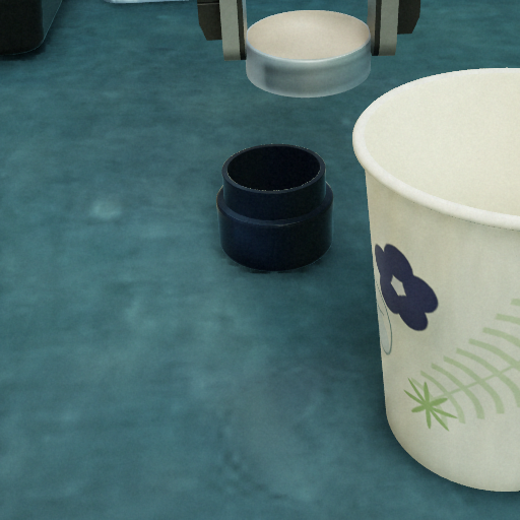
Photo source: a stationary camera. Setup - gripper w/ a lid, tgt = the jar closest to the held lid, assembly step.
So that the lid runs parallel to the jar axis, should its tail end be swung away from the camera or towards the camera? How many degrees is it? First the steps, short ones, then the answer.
If it were straight, the lid would be seen about 69° from end-on
It's seen about 65° from end-on
Its tail end leans 69 - 65 = 4° towards the camera, so its lower end points away from the camera
=> Away, 4 deg

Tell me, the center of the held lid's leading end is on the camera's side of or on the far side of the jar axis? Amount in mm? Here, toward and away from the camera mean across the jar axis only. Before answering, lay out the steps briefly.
Lower end at (308, 69), jar at (273, 167)
Gap along the axis ≈ 33.7 mm
Pushed straight on, it lands at (309, 161)
Its miss has a component of 4.0 px away from the camera
Scale that way ≈ 1.36 px/mm
Offset = 4.0 / 1.36 = 2.9 mm
=> Far side, 2.9 mm

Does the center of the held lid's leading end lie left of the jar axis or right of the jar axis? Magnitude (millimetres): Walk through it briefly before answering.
Lower end at (308, 69), jar at (273, 167)
Gap along the axis ≈ 33.7 mm
Pushed straight on, it lands at (309, 161)
Its miss has a component of 35.6 px right
Scale that way ≈ 2.88 px/mm
Offset = 35.6 / 2.88 = 12.4 mm
=> Right, 12.4 mm

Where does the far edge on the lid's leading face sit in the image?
(306, 43)

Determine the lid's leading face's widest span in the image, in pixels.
124 px

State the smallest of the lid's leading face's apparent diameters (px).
54 px

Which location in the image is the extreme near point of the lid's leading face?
(310, 97)

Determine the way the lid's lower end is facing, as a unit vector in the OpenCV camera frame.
[0.05, 0.78, 0.63]

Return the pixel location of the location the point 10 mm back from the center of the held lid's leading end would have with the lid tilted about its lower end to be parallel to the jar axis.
(307, 38)
